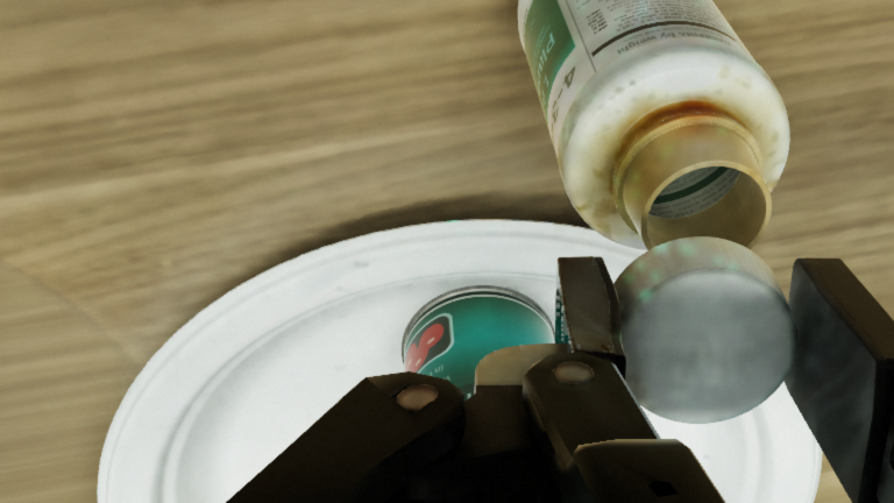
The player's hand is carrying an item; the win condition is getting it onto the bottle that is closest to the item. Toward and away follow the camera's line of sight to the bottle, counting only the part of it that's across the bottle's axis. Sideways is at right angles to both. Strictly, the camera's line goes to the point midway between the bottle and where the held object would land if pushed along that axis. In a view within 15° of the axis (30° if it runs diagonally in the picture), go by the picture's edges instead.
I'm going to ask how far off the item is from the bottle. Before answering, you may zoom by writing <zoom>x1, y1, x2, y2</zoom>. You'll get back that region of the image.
<zoom>460, 100, 800, 440</zoom>
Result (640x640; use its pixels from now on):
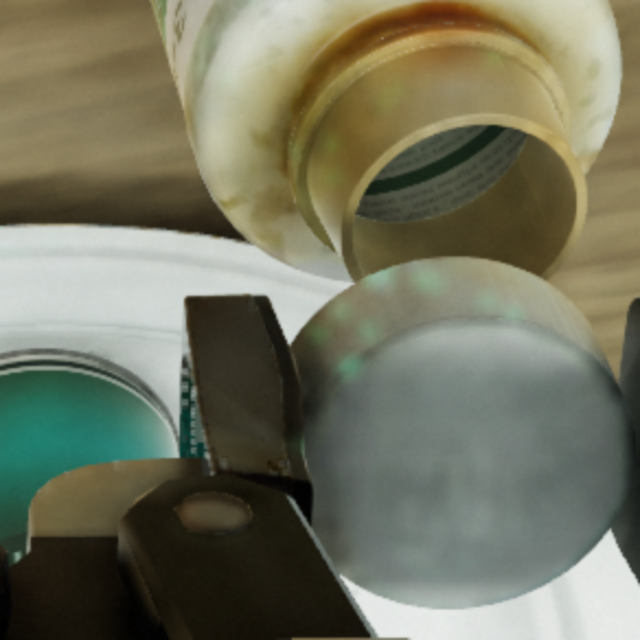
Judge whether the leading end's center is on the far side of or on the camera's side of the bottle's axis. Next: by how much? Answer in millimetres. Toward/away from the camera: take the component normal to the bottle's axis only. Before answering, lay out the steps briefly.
Leading end at (436,404), bottle at (464,222)
Gap along the axis ≈ 18.1 mm
Pushed straight on, it lands at (385,280)
Its miss has a component of 22.1 px away from the camera
Scale that way ≈ 8.87 px/mm
Offset = 22.1 / 8.87 = 2.5 mm
Answer: 2.5 mm to the far side
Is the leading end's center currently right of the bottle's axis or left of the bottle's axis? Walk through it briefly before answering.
Leading end at (436,404), bottle at (464,222)
Gap along the axis ≈ 18.1 mm
Pushed straight on, it lands at (385,280)
Its miss has a component of 95.6 px left
Scale that way ≈ 11.38 px/mm
Offset = 95.6 / 11.38 = 8.4 mm
Answer: left
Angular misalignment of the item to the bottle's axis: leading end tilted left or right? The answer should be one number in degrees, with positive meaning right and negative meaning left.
0
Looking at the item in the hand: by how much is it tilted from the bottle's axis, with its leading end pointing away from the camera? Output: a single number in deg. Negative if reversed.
10
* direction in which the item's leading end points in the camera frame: [0.02, -0.43, 0.90]
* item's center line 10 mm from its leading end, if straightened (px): (468,482)
